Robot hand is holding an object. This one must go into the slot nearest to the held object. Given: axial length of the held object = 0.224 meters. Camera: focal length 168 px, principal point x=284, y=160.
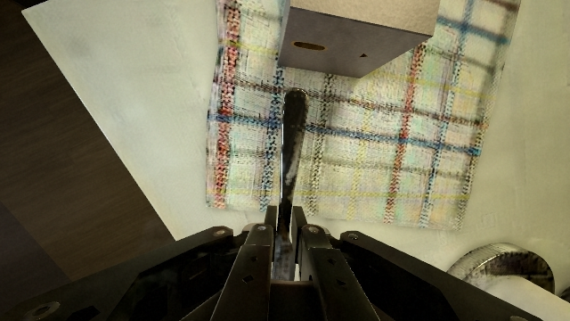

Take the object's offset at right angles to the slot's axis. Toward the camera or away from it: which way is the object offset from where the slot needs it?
Away

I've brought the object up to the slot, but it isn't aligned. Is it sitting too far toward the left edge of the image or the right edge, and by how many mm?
The left edge, 5 mm

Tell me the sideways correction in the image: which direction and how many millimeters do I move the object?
Right, 5 mm
